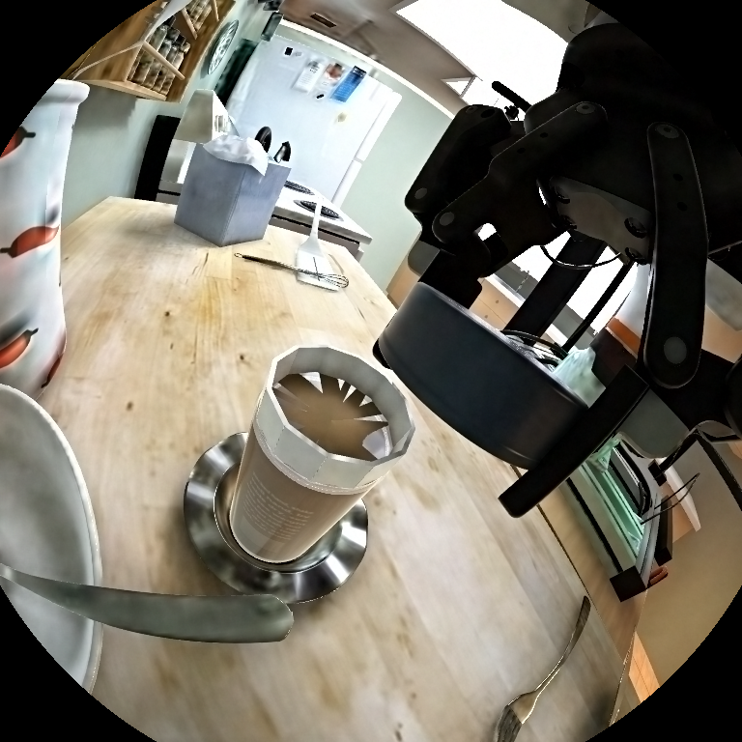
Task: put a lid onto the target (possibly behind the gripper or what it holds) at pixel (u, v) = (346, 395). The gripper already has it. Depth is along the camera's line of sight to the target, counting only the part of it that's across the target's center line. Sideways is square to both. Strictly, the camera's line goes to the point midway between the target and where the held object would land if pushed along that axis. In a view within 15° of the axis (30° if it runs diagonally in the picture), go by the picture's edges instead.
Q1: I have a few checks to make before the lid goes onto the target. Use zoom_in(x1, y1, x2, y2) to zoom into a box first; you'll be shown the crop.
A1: zoom_in(120, 170, 570, 620)
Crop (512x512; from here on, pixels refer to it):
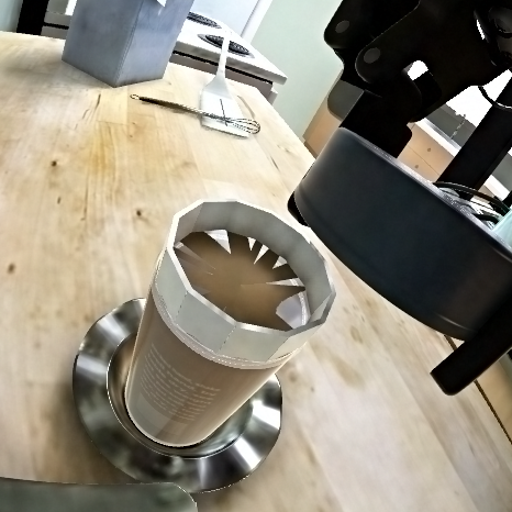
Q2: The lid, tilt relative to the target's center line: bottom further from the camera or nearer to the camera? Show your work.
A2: If it were straight, the lid would be seen about 66° from end-on
It's seen about 76° from end-on
Its top leans 76 - 66 = 10° further from the camera, so its bottom points nearer to the camera
So: Nearer
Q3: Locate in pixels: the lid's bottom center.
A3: [397, 254]
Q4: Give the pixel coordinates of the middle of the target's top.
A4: [257, 256]
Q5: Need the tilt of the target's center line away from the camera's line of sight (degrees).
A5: 51
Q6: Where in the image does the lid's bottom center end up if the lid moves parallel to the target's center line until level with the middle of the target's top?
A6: [341, 314]
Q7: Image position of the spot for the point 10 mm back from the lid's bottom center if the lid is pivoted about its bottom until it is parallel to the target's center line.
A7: [426, 220]
